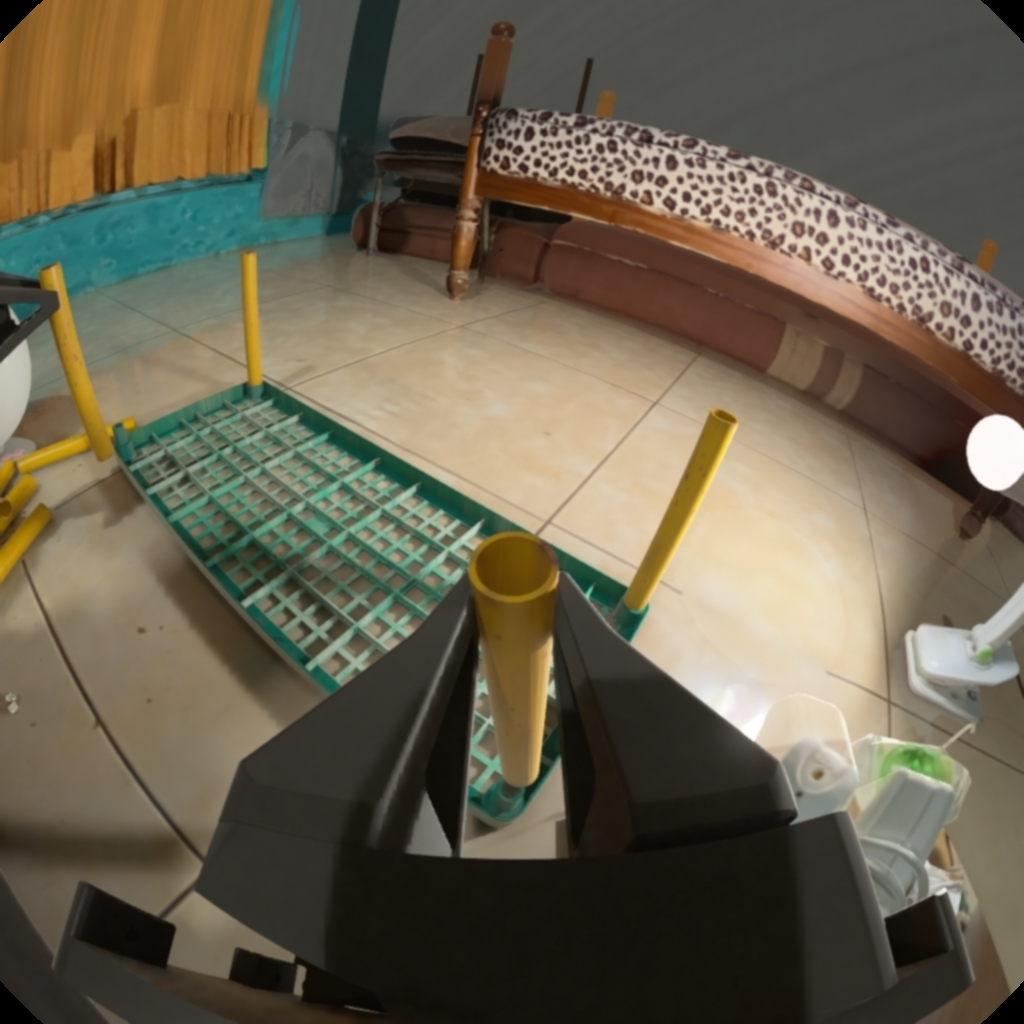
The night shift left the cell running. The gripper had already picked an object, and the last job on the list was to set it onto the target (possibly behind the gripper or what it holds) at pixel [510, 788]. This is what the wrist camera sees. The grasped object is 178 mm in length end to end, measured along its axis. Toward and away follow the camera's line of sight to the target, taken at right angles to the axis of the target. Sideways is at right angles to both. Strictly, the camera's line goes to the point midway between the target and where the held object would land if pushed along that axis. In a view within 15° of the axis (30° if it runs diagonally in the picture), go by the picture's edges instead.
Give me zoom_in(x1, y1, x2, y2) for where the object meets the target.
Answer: zoom_in(480, 700, 590, 810)
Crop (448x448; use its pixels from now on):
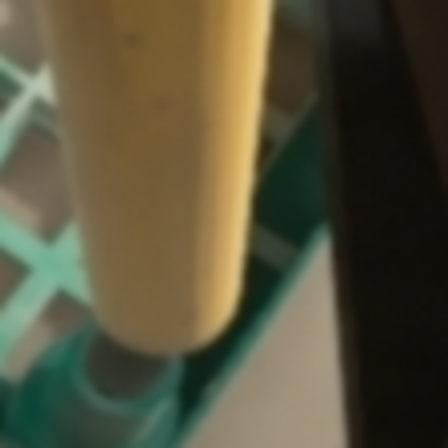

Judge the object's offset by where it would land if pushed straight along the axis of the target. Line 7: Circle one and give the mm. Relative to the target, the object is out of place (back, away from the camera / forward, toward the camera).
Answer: Back, away from the camera, 8.0 mm

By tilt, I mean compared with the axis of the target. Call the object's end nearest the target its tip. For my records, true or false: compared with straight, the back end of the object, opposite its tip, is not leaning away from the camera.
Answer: True

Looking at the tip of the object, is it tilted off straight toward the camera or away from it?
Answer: Away

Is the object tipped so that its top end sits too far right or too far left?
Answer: left

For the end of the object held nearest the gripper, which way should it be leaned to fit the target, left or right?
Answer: right

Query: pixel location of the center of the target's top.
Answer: [125, 361]

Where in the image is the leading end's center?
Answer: [162, 285]

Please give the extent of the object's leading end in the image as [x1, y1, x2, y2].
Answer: [88, 217, 237, 355]

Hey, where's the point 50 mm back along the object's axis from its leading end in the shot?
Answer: [159, 177]

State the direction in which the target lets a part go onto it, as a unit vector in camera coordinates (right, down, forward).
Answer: [-0.17, 0.76, 0.63]

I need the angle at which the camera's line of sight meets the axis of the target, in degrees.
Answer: 20°

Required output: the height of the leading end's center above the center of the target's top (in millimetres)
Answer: 11.5 mm

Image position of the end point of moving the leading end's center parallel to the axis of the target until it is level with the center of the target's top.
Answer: [146, 312]
